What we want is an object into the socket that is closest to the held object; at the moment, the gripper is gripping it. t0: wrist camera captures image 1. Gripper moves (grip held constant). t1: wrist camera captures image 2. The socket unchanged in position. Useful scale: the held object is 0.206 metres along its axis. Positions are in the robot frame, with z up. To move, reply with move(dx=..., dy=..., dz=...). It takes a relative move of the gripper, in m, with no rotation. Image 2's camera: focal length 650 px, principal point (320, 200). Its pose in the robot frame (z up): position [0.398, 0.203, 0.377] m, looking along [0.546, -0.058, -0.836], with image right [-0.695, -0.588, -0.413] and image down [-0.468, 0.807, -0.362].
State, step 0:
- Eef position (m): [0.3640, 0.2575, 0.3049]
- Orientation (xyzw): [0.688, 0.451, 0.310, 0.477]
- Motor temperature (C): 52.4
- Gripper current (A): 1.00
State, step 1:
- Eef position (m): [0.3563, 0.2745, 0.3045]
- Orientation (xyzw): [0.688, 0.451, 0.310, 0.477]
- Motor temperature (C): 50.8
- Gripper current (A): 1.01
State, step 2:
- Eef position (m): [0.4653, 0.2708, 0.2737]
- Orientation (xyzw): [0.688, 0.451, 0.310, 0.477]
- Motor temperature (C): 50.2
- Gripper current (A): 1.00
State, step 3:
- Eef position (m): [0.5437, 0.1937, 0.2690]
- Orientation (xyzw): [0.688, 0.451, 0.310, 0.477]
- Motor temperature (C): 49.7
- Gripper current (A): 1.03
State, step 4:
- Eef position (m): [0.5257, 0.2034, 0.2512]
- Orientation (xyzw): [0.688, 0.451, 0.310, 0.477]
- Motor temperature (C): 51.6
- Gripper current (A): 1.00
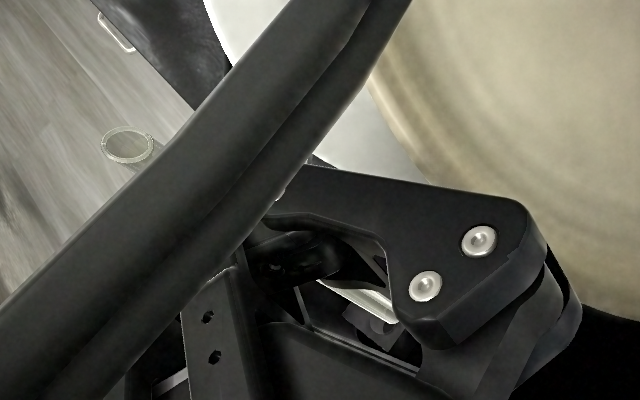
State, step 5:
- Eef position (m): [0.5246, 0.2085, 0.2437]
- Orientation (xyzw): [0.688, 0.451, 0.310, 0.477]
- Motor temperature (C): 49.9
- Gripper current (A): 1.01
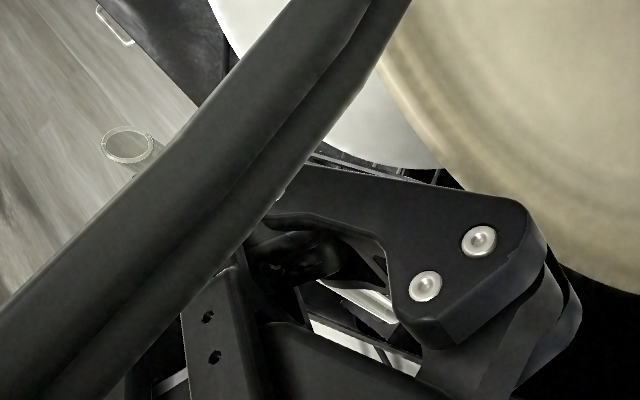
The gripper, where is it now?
[0.5246, 0.2085, 0.2437]
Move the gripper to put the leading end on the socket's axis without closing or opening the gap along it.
move(dx=0.0065, dy=0.0009, dz=0.0000)
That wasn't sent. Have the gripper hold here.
move(dx=0.0000, dy=0.0000, dz=0.0000)
